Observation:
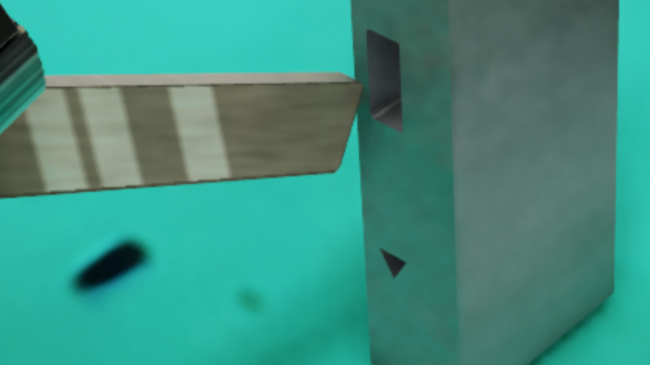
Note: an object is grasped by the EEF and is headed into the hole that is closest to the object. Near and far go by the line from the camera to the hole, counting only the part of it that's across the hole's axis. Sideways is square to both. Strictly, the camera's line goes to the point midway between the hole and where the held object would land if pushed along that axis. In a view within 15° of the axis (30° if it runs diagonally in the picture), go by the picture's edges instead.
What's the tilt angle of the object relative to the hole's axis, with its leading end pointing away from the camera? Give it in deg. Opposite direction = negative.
+20
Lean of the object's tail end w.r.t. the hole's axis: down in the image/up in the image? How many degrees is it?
Up, 20°
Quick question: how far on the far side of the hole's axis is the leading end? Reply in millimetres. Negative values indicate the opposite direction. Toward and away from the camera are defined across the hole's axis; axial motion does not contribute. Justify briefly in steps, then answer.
Leading end at (341, 121), hole at (384, 81)
Gap along the axis ≈ 5.3 mm
Pushed straight in, it lands at (364, 105)
Its miss has a component of 30.4 px away from the camera
Scale that way ≈ 3.78 px/mm
Offset = 30.4 / 3.78 = 8.0 mm
So: +8.0
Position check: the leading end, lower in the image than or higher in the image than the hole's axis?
Lower
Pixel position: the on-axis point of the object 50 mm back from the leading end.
(111, 130)
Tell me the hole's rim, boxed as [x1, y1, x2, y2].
[365, 27, 402, 133]
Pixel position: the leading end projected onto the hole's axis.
(361, 97)
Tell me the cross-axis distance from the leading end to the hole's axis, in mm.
8.2 mm
